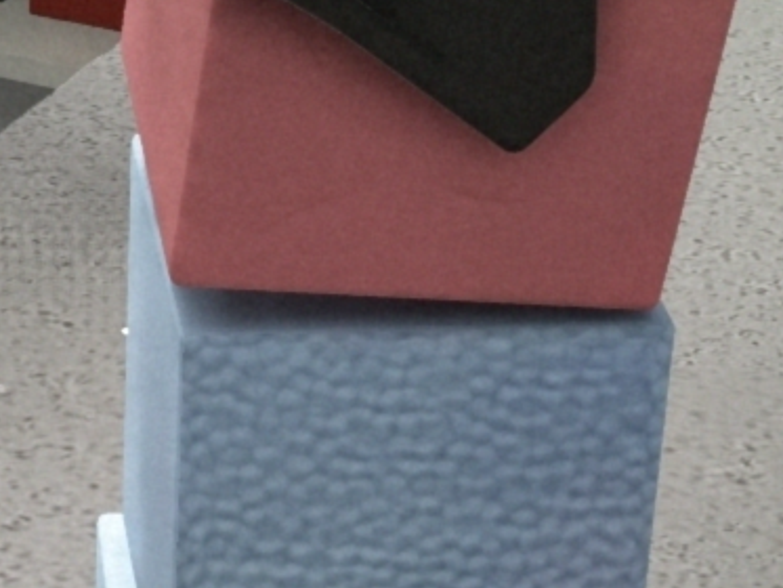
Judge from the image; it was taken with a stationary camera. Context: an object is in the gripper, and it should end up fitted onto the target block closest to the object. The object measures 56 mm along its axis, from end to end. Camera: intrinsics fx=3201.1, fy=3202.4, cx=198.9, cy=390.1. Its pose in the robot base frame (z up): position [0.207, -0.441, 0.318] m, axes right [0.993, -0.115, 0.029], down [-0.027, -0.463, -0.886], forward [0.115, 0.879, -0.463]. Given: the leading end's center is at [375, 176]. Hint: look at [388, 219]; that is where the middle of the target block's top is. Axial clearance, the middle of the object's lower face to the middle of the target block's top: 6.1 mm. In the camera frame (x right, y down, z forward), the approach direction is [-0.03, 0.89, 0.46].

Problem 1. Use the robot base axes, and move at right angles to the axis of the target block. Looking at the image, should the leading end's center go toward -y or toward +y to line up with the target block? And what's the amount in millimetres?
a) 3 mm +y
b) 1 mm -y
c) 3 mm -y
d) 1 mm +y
d
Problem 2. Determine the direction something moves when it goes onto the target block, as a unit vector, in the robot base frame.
[0.00, 0.00, -1.00]
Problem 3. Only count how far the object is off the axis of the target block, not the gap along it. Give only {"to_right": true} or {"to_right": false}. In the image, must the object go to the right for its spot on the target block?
{"to_right": true}
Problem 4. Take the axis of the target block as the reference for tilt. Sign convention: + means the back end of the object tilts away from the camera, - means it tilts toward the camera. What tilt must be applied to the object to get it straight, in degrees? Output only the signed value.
+5.5
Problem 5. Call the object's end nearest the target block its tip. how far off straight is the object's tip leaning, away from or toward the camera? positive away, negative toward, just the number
+5.5°
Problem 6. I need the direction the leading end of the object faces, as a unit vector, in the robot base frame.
[-0.09, 0.12, -0.99]
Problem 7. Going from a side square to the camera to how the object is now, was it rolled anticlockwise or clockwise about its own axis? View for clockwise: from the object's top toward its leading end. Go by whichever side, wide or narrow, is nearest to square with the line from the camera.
Anticlockwise
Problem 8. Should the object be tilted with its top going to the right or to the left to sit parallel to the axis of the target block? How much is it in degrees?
Left, 6.6°
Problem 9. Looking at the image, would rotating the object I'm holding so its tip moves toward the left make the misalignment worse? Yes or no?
Yes
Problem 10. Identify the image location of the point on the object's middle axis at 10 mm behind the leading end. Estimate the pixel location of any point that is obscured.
[390, 100]
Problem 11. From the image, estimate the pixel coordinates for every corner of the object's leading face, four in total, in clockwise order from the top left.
[117, 49], [555, 77], [659, 315], [168, 290]
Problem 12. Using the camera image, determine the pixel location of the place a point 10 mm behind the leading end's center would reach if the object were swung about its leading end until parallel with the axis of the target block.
[380, 96]
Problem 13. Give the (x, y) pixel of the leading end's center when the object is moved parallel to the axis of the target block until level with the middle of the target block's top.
[373, 224]
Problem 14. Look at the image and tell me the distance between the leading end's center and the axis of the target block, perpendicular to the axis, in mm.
2 mm
